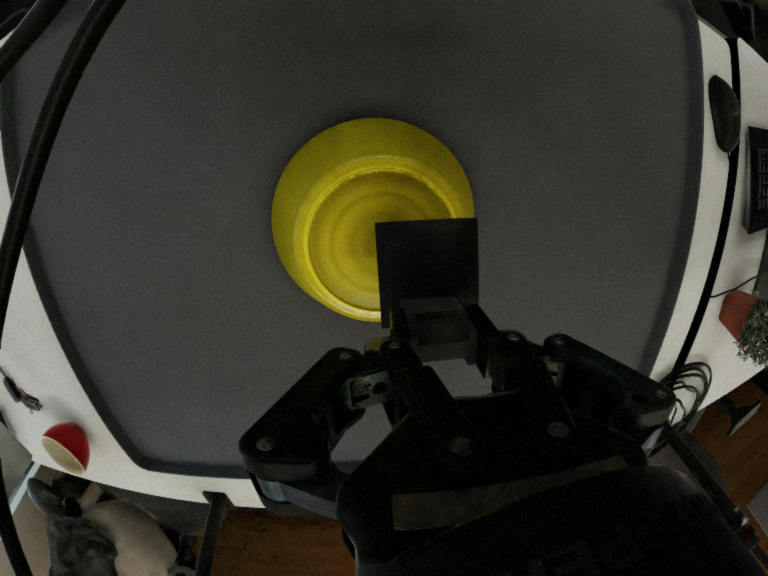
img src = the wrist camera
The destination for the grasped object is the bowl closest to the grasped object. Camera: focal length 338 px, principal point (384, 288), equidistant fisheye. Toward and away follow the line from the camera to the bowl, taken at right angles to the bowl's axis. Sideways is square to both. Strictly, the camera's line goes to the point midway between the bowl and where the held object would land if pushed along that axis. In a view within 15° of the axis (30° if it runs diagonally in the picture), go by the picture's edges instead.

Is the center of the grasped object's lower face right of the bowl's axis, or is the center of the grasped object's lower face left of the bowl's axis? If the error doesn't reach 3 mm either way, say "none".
Right
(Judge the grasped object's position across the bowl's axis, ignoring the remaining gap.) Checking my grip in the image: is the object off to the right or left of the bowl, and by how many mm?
Right, 18.6 mm
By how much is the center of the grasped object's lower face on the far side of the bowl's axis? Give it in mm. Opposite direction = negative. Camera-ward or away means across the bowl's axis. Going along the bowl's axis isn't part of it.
13.1
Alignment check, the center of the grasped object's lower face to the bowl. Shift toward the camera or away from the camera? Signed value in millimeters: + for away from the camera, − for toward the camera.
-13.1
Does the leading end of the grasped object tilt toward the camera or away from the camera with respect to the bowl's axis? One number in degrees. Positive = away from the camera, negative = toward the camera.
8
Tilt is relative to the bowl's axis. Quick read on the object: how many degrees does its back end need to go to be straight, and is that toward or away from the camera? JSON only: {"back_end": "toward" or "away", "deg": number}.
{"back_end": "away", "deg": 8}
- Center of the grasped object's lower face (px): (428, 271)
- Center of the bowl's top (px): (382, 244)
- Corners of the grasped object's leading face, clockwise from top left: (374, 222), (476, 217), (474, 316), (381, 323)
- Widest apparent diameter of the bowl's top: 174 px
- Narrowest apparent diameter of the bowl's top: 164 px
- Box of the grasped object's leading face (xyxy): [374, 217, 476, 323]
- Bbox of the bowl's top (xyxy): [294, 155, 467, 321]
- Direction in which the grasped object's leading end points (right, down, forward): [-0.03, -0.31, 0.95]
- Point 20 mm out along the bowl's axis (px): (385, 254)
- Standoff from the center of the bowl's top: 40.0 mm
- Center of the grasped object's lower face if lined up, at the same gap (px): (389, 266)
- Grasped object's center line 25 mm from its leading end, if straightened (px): (438, 290)
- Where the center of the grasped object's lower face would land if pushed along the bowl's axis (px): (415, 249)
